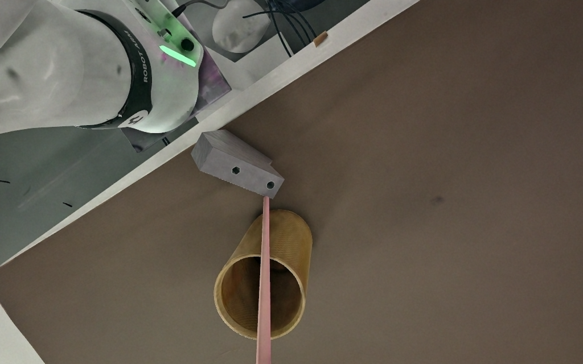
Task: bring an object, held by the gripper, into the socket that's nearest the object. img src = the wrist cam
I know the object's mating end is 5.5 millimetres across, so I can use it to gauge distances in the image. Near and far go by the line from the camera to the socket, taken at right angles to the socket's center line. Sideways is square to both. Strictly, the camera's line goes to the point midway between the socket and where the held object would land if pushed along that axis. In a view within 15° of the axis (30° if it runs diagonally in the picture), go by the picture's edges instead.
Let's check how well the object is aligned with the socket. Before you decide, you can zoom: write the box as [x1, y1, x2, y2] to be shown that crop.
[230, 150, 330, 250]
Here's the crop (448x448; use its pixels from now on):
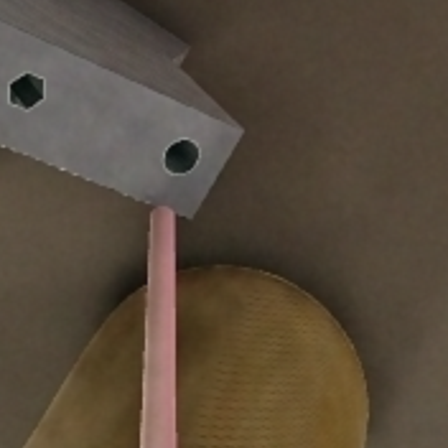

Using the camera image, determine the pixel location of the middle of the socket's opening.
[181, 157]

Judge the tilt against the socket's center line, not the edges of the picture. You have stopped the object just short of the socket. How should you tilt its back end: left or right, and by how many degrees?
Right, 19°

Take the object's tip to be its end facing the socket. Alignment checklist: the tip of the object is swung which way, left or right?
right

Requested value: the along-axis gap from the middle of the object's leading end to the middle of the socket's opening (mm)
4 mm

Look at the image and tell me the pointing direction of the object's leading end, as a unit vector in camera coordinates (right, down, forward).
[-0.06, -0.46, 0.89]

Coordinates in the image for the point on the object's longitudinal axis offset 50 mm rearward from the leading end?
[160, 344]

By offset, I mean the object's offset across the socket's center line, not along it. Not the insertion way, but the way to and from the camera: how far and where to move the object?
6 mm closer to the camera

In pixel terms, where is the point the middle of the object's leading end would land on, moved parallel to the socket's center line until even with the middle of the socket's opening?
[156, 206]

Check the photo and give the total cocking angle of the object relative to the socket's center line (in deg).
22°

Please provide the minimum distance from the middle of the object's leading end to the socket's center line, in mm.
13 mm
